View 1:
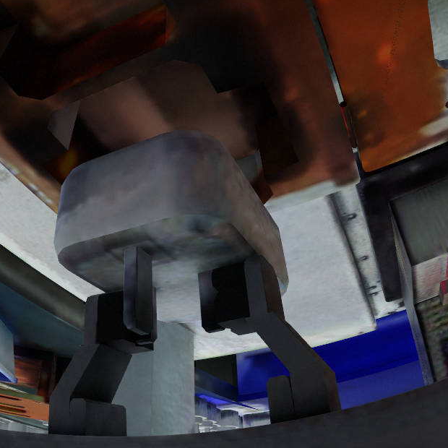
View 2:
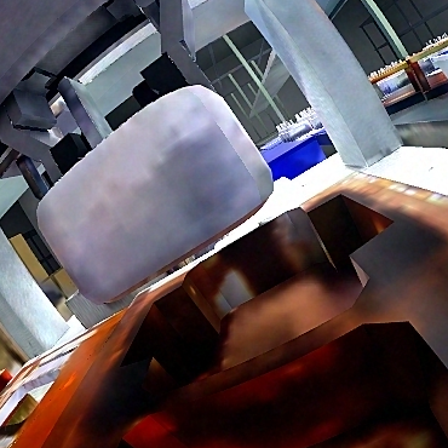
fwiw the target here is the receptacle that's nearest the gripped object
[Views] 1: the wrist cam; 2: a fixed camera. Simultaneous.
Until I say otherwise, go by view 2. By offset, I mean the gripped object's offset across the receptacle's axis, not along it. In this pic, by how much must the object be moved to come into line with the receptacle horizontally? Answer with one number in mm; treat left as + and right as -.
-3 mm
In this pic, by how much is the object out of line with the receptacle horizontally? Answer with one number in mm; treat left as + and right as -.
+3 mm
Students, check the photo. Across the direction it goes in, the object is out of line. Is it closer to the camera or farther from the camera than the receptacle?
Farther
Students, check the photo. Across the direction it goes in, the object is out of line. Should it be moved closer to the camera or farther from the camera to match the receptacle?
Closer
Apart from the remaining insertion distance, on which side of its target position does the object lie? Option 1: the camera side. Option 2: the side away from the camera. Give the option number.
2
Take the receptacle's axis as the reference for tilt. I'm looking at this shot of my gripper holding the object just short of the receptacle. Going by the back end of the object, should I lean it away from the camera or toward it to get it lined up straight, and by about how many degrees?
Toward the camera, 4°
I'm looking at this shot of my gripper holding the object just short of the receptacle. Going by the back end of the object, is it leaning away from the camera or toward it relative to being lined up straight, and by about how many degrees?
Away from the camera, 4°
